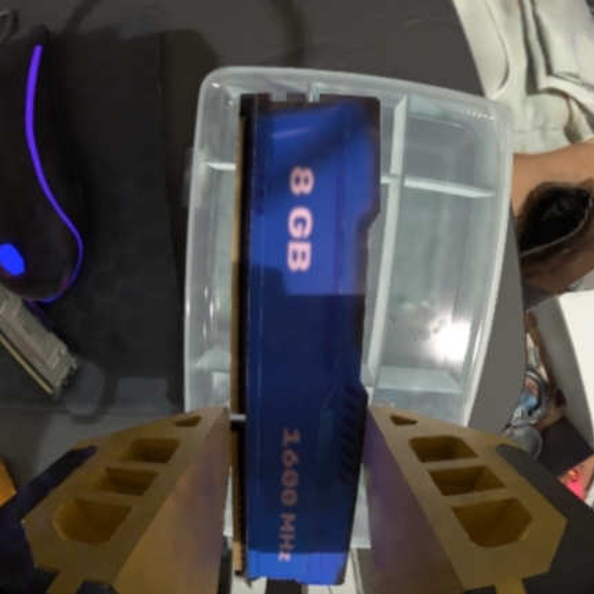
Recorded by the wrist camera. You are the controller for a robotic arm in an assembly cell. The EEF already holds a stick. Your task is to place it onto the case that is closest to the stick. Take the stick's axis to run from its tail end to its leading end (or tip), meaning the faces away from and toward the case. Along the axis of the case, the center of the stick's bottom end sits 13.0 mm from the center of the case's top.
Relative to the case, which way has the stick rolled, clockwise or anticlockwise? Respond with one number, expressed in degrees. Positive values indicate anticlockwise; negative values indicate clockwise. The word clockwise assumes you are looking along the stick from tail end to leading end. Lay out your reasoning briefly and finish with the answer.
Across its leading end, its midline runs from (250, 367) to (367, 372)
Matched to the case, that would run from (250, 364) to (367, 375)
So it's rolled about 3° anticlockwise
Final answer: +3

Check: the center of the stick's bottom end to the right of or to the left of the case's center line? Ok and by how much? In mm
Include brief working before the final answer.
Leading end at (309, 370), case at (339, 351)
Gap along the axis ≈ 13.0 mm
Pushed straight on, it lands at (309, 352)
Its miss has a component of 30.3 px to the left
Scale that way ≈ 3.64 px/mm
Offset = 30.3 / 3.64 = 8.3 mm
Final answer: left, 8.3 mm

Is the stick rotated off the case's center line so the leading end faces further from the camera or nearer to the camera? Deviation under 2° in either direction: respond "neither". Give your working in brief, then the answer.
If it were straight, the stick would be seen about 22° from end-on
It's seen about 15° from end-on
Its tail end leans 22 - 15 = 7° nearer to the camera, so its leading end points further from the camera
Final answer: further

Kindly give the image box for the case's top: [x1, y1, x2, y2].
[189, 64, 517, 550]

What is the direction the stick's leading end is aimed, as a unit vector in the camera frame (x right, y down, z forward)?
[0.06, -0.14, 0.99]

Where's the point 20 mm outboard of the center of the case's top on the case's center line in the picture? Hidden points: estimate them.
(345, 379)
